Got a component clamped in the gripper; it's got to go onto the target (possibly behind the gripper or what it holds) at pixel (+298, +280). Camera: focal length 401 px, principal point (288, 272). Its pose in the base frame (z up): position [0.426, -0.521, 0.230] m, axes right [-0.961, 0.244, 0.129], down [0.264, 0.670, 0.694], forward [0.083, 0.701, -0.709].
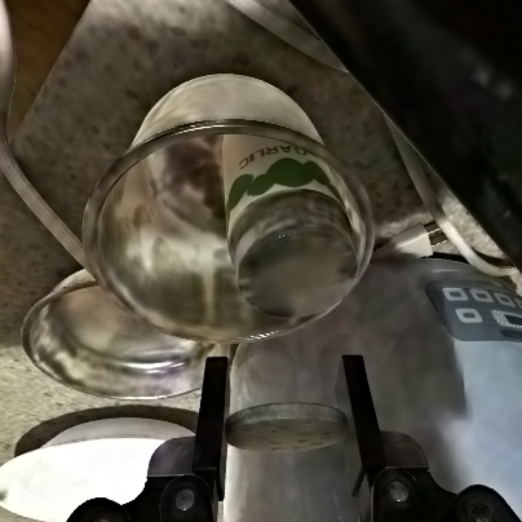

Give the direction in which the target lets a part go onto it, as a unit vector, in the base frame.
[0.00, 0.00, -1.00]
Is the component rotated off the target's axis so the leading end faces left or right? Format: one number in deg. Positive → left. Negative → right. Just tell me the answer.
-5
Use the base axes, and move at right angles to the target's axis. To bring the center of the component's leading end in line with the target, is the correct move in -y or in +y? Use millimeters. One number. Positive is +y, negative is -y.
-25.0
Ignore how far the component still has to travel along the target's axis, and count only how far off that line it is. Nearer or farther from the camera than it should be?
farther
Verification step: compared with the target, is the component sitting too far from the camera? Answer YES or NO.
YES
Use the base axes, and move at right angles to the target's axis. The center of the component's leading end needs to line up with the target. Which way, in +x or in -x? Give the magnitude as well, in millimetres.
15.5 mm -x
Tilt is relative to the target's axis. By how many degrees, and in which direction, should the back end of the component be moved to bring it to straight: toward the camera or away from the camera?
9°, toward the camera
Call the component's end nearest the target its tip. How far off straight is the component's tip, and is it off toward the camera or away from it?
9°, toward the camera
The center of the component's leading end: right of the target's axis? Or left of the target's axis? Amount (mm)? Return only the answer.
11.6 mm left
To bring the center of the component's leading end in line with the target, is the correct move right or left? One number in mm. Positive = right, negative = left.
+11.6
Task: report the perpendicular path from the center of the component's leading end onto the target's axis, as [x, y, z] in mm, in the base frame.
[-15.5, -25.0, 0.0]
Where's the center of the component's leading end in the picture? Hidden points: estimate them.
(285, 421)
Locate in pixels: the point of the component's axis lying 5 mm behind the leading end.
(286, 437)
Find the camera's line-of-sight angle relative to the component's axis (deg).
74
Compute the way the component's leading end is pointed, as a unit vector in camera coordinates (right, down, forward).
[-0.05, -0.80, 0.59]
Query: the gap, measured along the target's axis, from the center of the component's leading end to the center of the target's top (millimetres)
34.5
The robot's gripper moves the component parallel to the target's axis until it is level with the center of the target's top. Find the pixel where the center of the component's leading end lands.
(274, 334)
